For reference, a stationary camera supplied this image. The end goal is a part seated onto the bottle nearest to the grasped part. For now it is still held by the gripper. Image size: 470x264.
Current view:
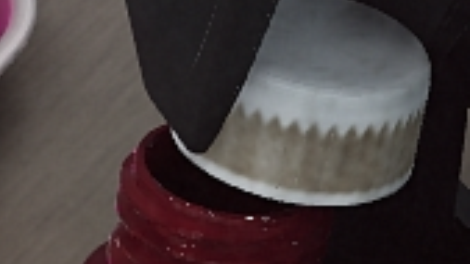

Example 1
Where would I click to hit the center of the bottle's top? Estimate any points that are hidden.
(231, 166)
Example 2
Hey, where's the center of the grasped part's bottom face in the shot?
(290, 145)
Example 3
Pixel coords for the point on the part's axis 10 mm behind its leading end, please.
(305, 74)
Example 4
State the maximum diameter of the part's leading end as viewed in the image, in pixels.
245
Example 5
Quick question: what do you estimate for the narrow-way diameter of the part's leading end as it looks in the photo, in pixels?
112
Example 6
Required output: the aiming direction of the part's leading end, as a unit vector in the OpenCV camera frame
[-0.12, 0.88, 0.47]
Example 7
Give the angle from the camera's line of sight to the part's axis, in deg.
63
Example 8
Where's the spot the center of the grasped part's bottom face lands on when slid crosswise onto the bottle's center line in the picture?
(234, 145)
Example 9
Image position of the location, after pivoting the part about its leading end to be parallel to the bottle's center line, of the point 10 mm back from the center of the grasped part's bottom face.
(303, 76)
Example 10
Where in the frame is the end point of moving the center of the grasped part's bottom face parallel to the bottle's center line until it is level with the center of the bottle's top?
(287, 166)
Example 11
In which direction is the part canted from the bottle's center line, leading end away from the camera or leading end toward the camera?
toward
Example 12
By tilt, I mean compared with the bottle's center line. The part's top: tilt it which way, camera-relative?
Toward the camera.
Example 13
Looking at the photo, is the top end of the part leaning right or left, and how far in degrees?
Right, 2°
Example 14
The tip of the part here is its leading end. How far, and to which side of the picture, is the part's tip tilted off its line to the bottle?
2° to the left
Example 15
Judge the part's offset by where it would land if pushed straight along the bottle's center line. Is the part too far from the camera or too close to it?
Too far from the camera, by 2 mm.
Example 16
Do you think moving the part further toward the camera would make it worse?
No
